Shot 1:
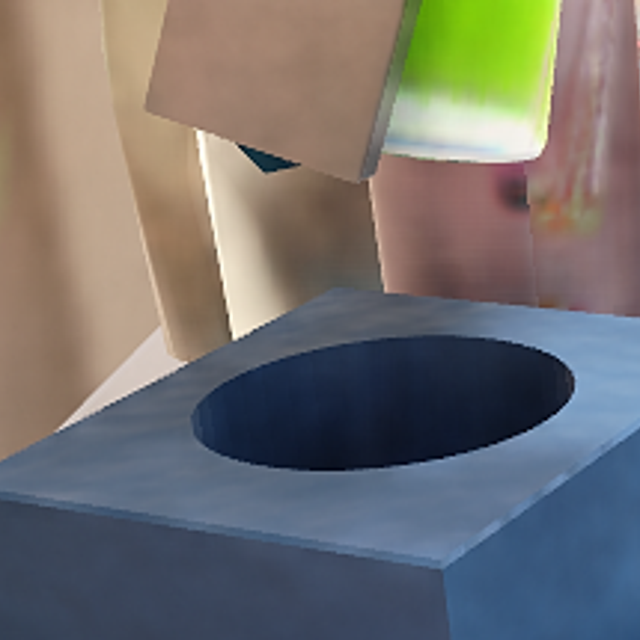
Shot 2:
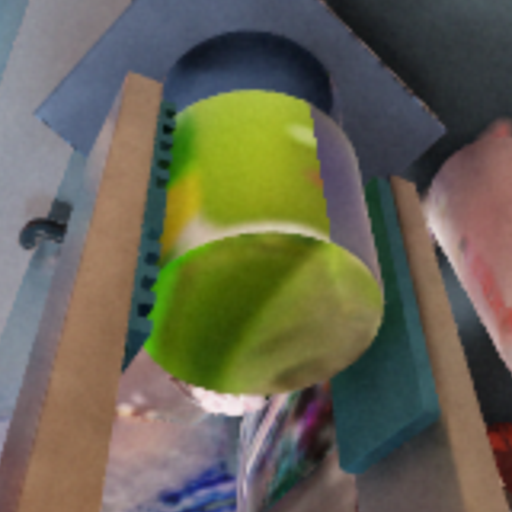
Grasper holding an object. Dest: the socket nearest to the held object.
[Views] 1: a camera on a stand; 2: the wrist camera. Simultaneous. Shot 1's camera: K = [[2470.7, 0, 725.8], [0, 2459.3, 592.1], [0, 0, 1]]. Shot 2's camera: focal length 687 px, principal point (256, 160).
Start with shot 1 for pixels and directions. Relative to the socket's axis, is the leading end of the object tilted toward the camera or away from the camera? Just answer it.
Toward
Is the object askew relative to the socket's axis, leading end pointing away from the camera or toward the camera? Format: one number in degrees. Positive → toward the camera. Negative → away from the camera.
5
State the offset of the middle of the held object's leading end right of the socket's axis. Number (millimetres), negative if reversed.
1.0
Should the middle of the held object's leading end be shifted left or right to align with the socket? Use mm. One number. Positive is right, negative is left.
-1.0
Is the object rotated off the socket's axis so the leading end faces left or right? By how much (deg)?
15° left
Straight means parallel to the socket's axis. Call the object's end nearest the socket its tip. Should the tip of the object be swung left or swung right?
It should be swung right.
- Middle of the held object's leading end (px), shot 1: (358, 123)
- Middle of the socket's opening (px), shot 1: (384, 398)
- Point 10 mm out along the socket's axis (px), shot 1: (373, 315)
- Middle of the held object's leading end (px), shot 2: (248, 182)
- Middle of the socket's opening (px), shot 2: (248, 125)
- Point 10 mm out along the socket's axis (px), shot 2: (248, 139)
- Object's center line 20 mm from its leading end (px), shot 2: (255, 257)
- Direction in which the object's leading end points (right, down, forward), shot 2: [-0.06, -0.59, 0.80]
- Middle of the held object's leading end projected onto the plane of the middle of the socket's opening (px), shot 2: (247, 129)
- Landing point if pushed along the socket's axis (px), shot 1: (393, 398)
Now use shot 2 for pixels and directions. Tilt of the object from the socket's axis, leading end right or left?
Left
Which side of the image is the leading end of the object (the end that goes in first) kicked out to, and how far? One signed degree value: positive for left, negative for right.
2°
